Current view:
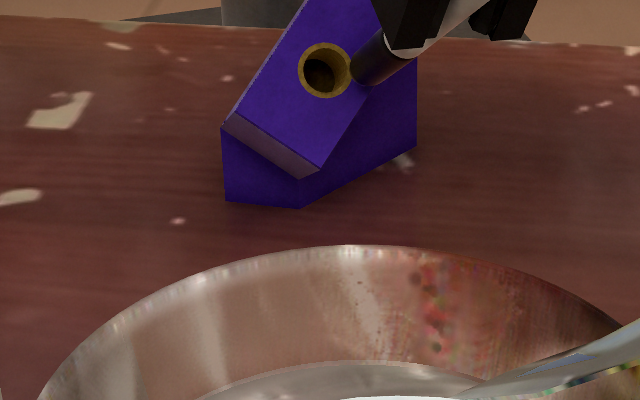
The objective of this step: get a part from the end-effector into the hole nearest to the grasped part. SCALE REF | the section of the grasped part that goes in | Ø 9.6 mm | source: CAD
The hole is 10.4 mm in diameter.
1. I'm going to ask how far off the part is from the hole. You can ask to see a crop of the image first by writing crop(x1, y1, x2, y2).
crop(280, 0, 480, 200)
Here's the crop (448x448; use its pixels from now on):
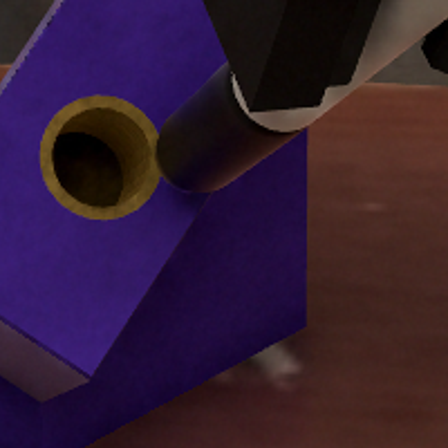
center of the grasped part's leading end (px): (187, 159)
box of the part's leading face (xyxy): [150, 122, 223, 197]
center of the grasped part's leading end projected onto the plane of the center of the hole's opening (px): (184, 161)
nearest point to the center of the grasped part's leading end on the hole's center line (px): (104, 155)
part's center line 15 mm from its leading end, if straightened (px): (215, 138)

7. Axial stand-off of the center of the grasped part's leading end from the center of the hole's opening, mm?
Unclear from nearly end-on: roughly 0 to 15 mm. A look from the side would settle it.
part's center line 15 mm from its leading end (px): (233, 121)

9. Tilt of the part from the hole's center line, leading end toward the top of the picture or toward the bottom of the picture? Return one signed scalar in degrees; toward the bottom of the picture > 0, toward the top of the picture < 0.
7

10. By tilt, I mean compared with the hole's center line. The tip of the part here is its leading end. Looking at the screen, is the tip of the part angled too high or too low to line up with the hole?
Too low

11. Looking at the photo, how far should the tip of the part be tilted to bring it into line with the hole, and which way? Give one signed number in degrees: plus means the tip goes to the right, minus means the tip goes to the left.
7°
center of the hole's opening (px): (101, 157)
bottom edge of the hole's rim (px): (101, 207)

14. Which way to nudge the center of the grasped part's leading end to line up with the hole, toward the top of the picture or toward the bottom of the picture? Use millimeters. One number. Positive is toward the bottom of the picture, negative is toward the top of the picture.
-0.2

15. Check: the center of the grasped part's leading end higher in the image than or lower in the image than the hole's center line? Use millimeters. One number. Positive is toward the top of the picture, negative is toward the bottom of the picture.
-0.2
